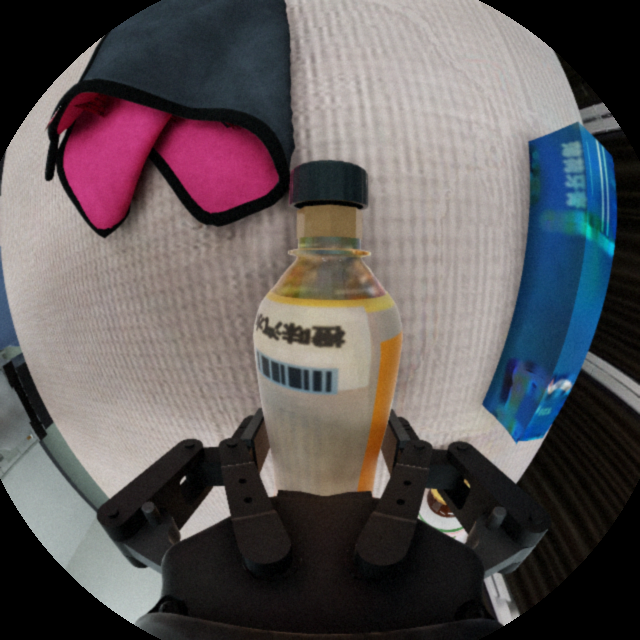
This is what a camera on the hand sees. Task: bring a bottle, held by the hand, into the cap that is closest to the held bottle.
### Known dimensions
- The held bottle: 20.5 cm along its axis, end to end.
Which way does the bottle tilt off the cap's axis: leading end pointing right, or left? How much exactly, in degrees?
0°
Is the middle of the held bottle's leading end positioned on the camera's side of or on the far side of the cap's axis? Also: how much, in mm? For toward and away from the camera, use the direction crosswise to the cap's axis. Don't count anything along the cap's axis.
Can't tell exactly from this view: somewhere between 2.0 mm to the camera's side and 9.0 mm to the far side. A closer look or another angle would help.
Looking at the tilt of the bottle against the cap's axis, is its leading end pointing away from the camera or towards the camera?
Away
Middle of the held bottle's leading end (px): (329, 210)
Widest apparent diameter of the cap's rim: 69 px
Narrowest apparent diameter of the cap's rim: 11 px
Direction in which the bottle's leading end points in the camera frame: [0.01, -0.96, -0.26]
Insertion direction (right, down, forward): [0.01, -0.95, -0.30]
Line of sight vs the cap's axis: 81°
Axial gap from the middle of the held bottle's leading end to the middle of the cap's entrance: 1.9 mm
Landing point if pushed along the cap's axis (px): (329, 206)
